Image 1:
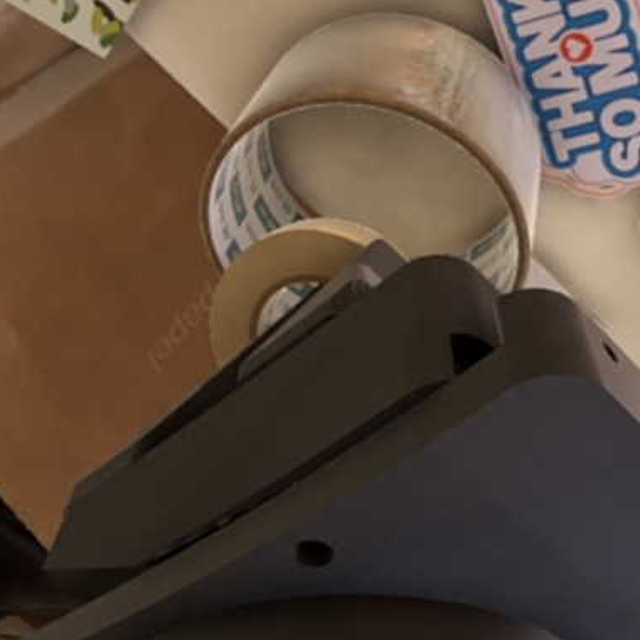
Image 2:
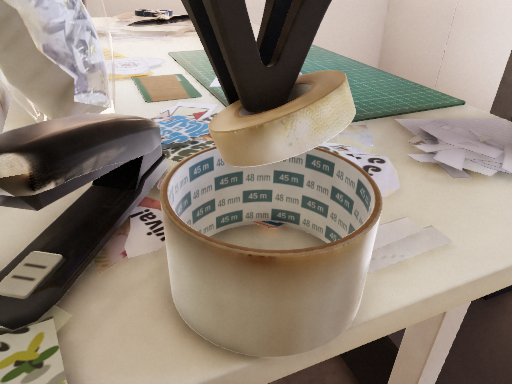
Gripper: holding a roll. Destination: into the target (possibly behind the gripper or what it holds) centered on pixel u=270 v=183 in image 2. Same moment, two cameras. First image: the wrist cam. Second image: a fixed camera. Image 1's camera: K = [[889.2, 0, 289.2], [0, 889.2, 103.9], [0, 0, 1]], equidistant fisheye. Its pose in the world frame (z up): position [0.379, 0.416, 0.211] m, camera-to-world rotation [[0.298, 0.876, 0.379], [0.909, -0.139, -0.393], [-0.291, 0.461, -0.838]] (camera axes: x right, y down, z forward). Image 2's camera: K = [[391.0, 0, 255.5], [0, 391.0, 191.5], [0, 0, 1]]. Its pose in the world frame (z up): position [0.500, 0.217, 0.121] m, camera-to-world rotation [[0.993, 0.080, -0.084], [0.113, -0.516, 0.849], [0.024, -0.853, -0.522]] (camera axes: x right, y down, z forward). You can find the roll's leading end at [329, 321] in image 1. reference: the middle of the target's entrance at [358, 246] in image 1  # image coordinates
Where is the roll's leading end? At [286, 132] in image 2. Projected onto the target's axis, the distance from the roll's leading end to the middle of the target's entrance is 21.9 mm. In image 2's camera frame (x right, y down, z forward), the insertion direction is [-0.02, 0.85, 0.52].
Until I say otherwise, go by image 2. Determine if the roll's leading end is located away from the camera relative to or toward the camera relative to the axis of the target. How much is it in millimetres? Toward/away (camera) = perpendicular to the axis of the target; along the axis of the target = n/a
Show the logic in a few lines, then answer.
Image 2: leading end at [286, 132], target at [270, 183]
Image 1: leading end at [329, 321], target at [358, 246]
Let g be the gap along the axis, d the offset away from image 2's camera, and s the offset to the right in image 2
s ≈ 4.4 mm
In image 2 it looks 17.5 mm out along the axis: 0.86 g + 0.5 d - 0.01 s = 17.5
In image 1 it looks 0.2 mm across the axis (right is positive): 0.82 d + 0.57 s = 0.2
Solving: g = 22.0 mm, d = -2.8 mm
Answer: Toward, 2.8 mm
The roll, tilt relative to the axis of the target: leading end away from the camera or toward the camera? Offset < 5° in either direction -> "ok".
ok
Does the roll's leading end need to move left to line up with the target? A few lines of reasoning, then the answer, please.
Leading end at [286, 132], target at [270, 183]
Gap along the axis ≈ 21.9 mm
Pushed straight in, it lands at [282, 188]
Its miss has a component of 12.0 px right
Scale that way ≈ 2.7 px/mm
Offset = 12.0 / 2.7 = 4.4 mm
Answer: Yes
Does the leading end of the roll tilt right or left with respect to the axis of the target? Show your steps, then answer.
Leading end at [286, 132]
10 mm back along its center line: [276, 105]
If it were straight, that would be at [288, 104]
The difference has a component of 11.9 px left
At about 3.07 px/mm, that's 11.9 / 3.07 = 3.9 mm
Its tail end leans asin(3.9 / 10) = 23° that way, so its leading end points right
Answer: Right
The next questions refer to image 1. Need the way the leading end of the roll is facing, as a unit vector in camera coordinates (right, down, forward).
[0.34, -0.08, 0.94]
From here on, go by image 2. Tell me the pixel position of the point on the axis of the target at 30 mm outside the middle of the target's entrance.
[274, 106]
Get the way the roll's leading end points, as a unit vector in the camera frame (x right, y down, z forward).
[0.36, 0.84, 0.41]
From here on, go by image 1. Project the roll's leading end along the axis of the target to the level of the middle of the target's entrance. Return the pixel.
[352, 262]
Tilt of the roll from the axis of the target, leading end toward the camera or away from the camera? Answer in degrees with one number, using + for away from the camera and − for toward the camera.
21
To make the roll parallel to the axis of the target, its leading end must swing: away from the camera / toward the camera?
Toward
